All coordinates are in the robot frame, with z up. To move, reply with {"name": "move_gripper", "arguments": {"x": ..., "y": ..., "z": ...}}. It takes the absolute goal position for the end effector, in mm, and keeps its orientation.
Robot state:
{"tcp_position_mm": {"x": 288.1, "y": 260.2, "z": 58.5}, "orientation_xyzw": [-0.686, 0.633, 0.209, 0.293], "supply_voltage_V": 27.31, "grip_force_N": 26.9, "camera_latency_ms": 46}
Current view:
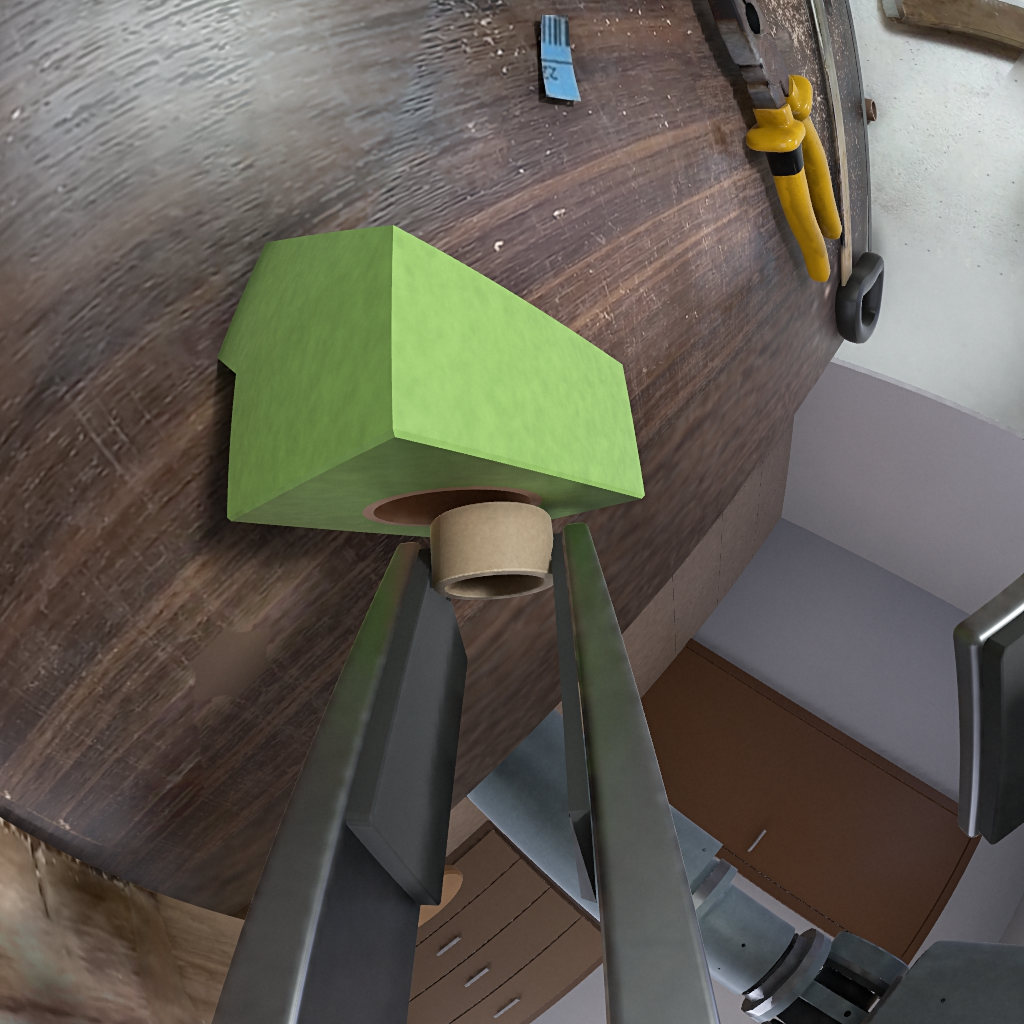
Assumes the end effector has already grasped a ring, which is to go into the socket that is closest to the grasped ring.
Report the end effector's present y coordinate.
260.2
